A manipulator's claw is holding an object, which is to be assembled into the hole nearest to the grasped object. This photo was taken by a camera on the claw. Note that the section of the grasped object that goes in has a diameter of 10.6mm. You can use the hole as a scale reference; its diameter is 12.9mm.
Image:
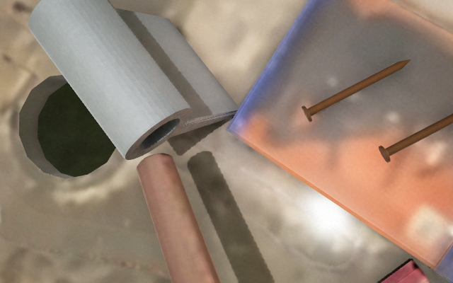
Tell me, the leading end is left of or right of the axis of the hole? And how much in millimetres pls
Left, 5.3 mm
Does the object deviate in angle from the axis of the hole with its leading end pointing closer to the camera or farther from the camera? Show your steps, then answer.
If it were straight, the object would be seen about 79° from end-on
It's seen about 66° from end-on
Its rear end leans 79 - 66 = 13° closer to the camera, so its leading end points farther from the camera
Answer: Farther
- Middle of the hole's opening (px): [159, 134]
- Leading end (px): [153, 160]
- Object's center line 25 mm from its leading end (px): [185, 250]
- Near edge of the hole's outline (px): [156, 129]
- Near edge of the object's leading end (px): [149, 153]
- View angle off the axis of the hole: 77 degrees
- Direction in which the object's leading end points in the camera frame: [-0.36, -0.85, 0.40]
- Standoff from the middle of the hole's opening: 4.2 mm
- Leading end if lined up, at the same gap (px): [169, 147]
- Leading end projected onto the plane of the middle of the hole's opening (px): [144, 147]
